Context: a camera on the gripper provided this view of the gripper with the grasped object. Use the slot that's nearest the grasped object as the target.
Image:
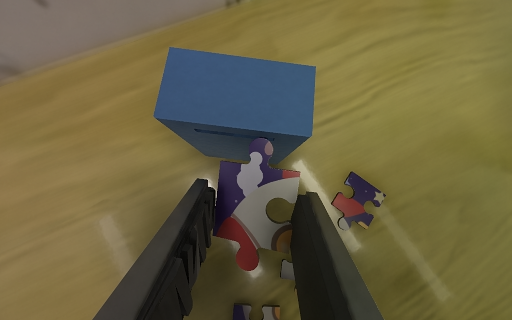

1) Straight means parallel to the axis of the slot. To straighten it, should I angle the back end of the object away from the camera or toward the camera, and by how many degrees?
Toward the camera, 14 degrees

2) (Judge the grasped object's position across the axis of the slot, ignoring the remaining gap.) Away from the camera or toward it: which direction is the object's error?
Toward the camera.

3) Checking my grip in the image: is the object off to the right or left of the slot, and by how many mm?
Right, 11 mm

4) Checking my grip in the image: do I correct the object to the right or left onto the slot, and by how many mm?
Left, 11 mm
